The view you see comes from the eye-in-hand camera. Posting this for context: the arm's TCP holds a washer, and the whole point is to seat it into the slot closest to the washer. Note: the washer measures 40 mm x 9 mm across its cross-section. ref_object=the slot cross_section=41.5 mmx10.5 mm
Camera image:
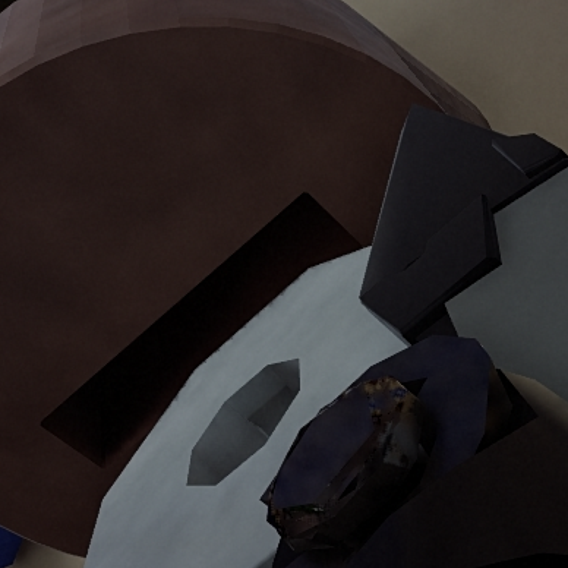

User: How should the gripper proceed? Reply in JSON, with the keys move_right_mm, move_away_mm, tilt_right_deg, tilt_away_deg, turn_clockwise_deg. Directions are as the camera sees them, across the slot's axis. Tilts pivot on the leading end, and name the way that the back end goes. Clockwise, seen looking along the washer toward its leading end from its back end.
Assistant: {"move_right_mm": -8.6, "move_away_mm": 3.2, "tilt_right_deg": 8, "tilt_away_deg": 10, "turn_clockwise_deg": 2}
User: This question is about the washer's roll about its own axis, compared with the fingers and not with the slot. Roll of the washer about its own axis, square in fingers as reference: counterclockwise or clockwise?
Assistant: Clockwise
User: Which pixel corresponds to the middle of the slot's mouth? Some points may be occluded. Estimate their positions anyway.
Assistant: x=197, y=340
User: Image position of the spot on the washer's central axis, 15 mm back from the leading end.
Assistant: x=281, y=424
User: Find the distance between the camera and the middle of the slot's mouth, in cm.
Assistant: 11.1 cm
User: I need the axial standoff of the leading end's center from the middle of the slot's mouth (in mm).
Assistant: 9.1
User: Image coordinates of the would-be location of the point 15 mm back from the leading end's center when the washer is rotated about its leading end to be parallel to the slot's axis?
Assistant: x=307, y=443
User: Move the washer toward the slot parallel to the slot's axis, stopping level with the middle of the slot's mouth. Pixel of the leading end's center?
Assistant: x=268, y=301
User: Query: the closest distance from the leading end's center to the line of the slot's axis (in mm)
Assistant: 9.2
